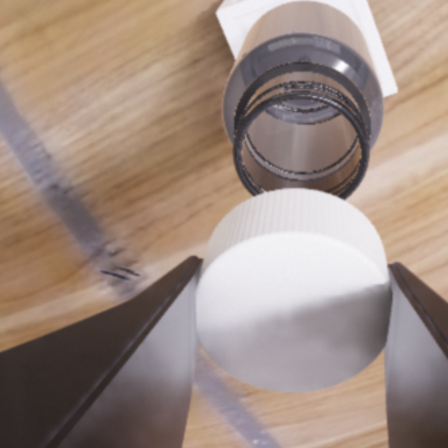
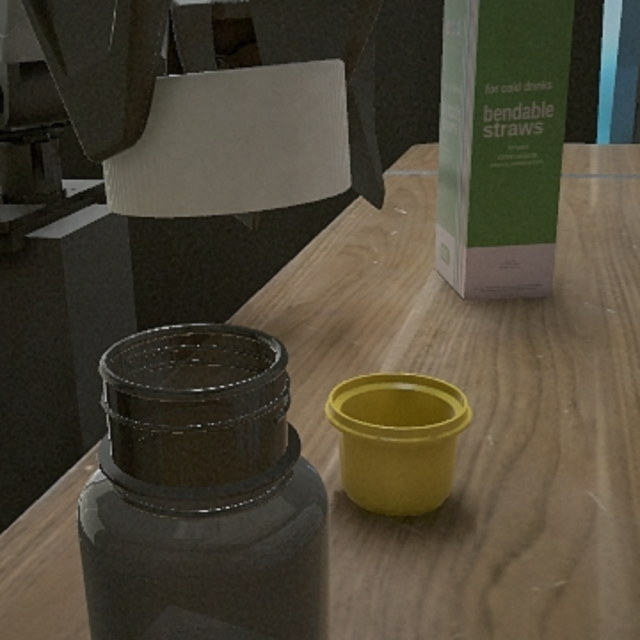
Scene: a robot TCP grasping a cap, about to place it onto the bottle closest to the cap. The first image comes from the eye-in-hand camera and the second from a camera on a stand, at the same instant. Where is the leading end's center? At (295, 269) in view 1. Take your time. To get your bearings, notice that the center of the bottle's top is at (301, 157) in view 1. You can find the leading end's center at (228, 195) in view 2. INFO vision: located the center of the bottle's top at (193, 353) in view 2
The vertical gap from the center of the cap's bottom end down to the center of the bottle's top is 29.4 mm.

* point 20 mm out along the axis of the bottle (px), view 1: (299, 198)
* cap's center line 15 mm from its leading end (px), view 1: (293, 310)
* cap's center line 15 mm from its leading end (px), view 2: (219, 95)
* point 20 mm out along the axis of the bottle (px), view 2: (186, 242)
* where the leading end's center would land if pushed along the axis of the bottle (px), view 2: (236, 371)
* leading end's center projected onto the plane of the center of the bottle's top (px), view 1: (298, 199)
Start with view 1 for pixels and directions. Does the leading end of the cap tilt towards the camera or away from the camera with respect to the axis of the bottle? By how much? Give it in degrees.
away, 4°
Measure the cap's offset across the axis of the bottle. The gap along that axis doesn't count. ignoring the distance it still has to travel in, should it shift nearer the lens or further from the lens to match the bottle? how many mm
nearer the lens, 12 mm
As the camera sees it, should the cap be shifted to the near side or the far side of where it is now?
the near side
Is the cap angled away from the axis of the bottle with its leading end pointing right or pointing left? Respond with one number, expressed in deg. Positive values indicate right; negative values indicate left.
0
